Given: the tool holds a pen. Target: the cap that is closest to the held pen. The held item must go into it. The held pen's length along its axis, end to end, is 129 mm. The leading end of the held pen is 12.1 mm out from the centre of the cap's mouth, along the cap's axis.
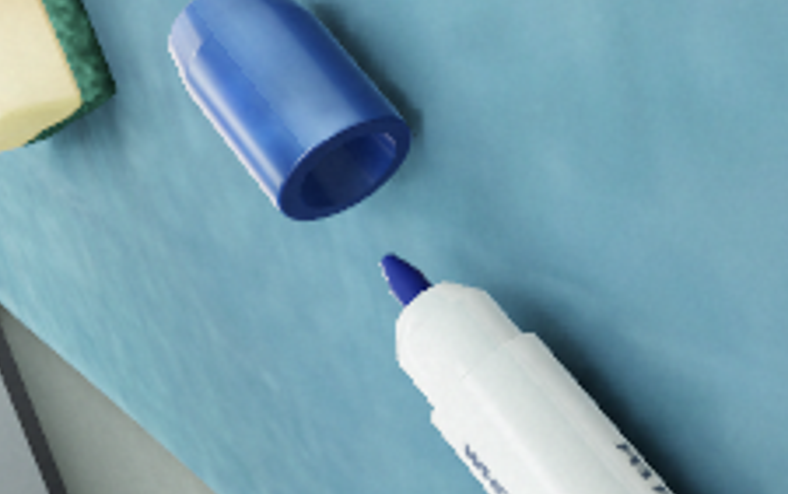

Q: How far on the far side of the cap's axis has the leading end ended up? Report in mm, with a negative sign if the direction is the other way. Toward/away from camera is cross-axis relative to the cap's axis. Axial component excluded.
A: 2.0
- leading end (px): (386, 258)
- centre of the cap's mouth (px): (349, 171)
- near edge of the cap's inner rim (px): (333, 149)
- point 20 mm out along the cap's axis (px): (440, 283)
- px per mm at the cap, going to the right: 8.0
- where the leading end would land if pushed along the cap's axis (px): (333, 191)
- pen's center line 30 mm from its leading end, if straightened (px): (532, 441)
